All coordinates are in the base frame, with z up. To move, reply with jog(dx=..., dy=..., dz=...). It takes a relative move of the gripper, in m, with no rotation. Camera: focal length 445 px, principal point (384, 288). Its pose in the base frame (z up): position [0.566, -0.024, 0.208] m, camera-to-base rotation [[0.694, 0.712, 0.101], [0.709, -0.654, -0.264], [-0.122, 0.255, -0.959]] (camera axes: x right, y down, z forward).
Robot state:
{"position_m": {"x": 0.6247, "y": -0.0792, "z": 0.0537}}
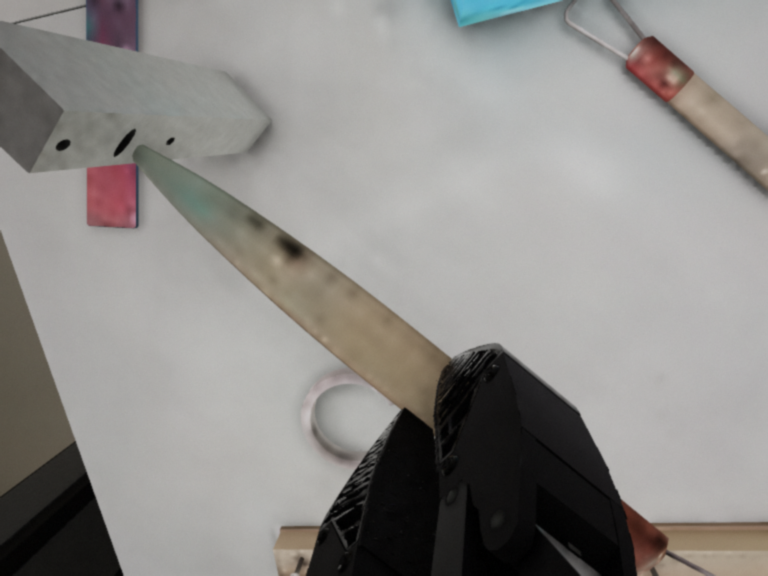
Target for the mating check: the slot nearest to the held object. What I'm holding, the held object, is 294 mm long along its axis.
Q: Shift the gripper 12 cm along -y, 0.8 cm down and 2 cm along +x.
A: jog(dx=0.0200, dy=-0.1200, dz=-0.0080)
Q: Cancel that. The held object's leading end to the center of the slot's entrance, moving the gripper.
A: jog(dx=-0.0053, dy=-0.0016, dz=-0.0018)
